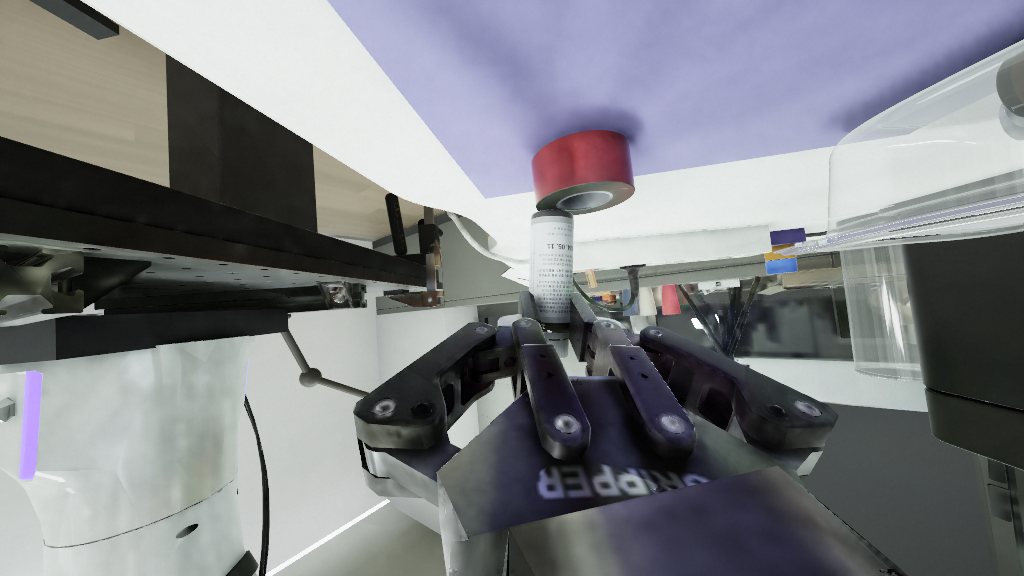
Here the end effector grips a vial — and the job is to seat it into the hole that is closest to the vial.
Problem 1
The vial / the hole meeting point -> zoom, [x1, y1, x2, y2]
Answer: [470, 170, 680, 380]
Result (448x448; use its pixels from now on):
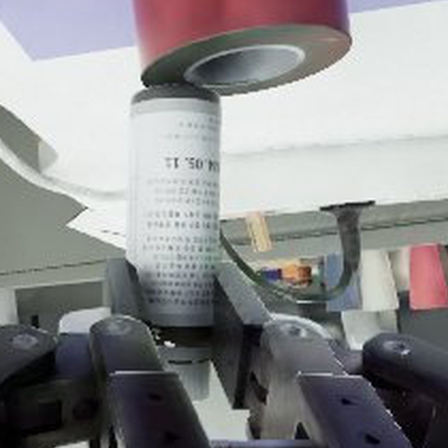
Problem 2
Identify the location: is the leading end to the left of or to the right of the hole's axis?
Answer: Left
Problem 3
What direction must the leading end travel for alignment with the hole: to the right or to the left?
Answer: Right
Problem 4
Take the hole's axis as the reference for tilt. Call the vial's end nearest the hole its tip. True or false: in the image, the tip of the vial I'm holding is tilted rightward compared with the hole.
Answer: True
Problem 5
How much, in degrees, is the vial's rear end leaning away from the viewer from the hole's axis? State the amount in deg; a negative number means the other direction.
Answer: 0
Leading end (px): (175, 95)
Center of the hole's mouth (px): (243, 67)
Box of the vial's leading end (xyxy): [130, 82, 221, 106]
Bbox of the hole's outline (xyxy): [190, 48, 299, 84]
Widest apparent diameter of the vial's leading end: 91 px
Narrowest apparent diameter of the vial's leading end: 24 px
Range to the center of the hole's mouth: 17.3 cm
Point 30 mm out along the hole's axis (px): (255, 184)
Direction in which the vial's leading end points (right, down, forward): [0.03, -1.00, 0.02]
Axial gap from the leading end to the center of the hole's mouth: 4.0 mm
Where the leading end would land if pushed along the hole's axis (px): (174, 80)
